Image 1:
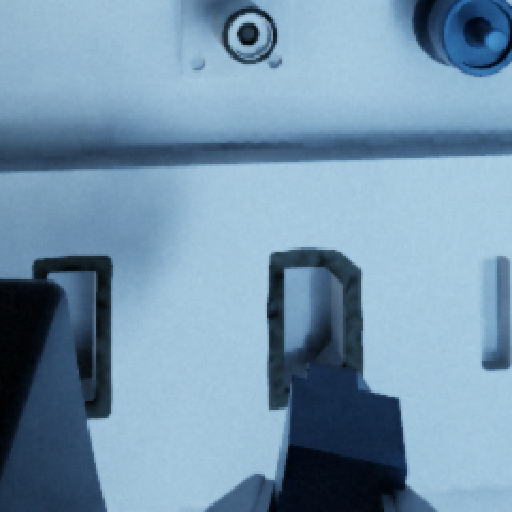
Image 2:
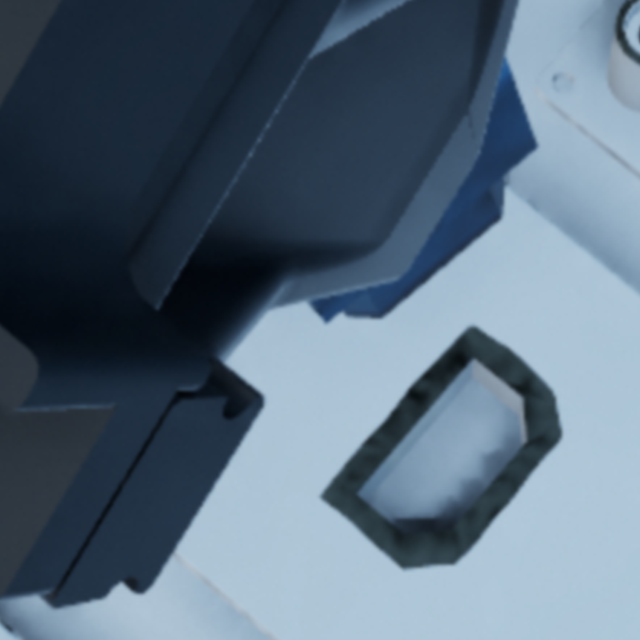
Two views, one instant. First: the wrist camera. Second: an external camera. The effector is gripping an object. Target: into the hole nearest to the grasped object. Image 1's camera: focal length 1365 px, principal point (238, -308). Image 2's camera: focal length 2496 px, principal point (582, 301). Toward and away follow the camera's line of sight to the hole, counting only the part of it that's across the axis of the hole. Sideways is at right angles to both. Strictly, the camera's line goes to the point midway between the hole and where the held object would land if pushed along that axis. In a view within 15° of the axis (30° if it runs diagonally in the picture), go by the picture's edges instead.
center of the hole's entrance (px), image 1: (315, 328)
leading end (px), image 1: (329, 437)
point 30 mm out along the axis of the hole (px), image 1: (361, 409)
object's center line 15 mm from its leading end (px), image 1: (329, 503)
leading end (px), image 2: (412, 234)
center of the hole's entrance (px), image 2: (452, 454)
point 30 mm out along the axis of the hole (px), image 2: (453, 391)
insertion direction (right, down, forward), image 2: [-0.05, 0.24, 0.97]
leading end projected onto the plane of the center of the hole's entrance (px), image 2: (418, 365)
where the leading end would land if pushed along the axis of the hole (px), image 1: (261, 299)
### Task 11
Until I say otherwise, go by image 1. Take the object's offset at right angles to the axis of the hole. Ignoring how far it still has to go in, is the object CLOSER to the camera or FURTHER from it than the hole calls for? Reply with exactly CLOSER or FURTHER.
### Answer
CLOSER
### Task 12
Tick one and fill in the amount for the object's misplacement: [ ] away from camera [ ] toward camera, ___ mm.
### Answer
Toward camera, 8 mm
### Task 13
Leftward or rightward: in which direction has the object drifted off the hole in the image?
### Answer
Leftward
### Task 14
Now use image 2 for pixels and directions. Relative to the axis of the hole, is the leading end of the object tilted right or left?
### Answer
right
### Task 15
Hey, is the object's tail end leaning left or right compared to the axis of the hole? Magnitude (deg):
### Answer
left, 10.5°
